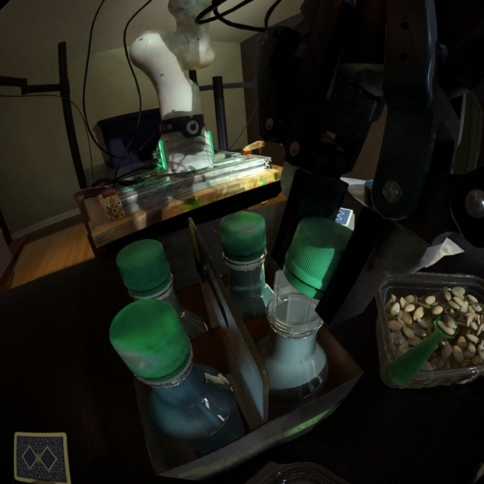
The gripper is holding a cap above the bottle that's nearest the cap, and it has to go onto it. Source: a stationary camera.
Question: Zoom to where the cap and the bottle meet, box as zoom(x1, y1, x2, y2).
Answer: zoom(260, 200, 390, 330)
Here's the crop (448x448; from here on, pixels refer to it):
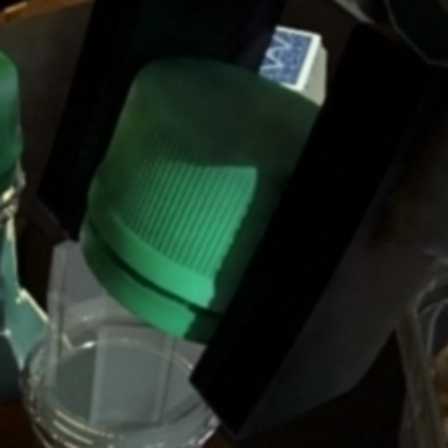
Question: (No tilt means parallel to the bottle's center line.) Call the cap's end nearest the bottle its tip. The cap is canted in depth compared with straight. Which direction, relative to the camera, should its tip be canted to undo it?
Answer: Away from the camera
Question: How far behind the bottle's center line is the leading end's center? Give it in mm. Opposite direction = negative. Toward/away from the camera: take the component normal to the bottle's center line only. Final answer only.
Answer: -2.1
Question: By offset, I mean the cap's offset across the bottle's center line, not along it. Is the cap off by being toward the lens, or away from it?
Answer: Toward the lens, 2.1 mm.
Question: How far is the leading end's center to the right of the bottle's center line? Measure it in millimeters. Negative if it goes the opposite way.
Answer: 5.6
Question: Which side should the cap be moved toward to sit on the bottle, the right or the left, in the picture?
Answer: left
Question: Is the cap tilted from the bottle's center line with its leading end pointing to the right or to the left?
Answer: left
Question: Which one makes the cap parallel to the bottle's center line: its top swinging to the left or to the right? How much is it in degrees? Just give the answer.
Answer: left, 15°
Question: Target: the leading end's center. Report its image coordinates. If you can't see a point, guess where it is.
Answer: (190, 268)
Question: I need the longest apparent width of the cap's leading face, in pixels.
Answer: 232 px
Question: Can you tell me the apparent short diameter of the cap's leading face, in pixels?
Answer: 123 px
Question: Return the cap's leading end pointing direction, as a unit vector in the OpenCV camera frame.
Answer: [-0.21, 0.85, 0.48]
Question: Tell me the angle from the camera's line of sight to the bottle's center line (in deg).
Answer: 50°
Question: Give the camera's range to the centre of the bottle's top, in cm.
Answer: 8.9 cm
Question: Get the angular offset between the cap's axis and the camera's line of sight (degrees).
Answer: 59°
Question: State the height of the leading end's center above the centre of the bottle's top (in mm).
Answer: 3.5 mm
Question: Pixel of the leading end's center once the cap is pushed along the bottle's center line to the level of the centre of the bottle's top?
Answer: (186, 293)
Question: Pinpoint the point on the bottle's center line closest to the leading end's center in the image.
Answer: (140, 250)
